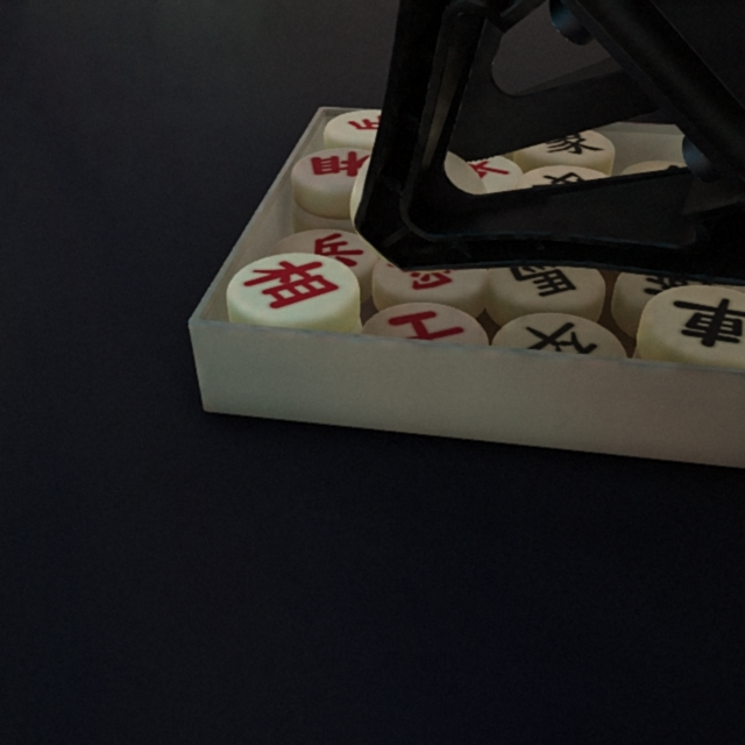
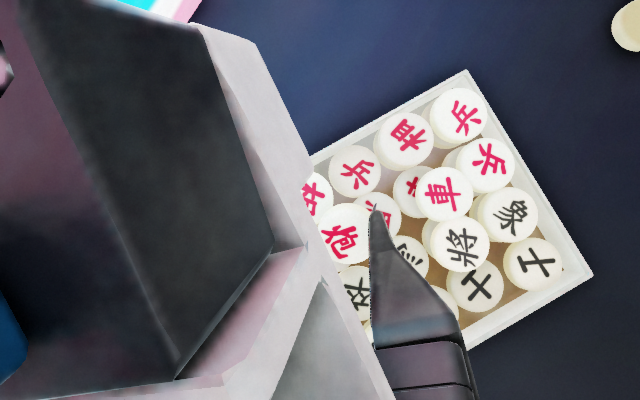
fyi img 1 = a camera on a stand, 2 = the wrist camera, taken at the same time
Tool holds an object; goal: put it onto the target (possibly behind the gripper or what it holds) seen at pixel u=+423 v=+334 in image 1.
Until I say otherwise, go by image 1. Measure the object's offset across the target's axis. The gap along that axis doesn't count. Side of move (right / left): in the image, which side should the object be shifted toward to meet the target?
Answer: Right
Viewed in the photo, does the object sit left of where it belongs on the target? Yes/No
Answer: Yes
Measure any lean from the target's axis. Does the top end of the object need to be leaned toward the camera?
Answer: No
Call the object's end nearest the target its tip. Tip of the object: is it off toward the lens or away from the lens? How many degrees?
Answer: Away from the lens, 23°
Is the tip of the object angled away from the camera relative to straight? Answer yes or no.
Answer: yes
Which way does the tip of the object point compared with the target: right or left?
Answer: Left
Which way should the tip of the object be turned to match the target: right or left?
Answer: Right
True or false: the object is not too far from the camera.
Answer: False
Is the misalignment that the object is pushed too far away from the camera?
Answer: Yes
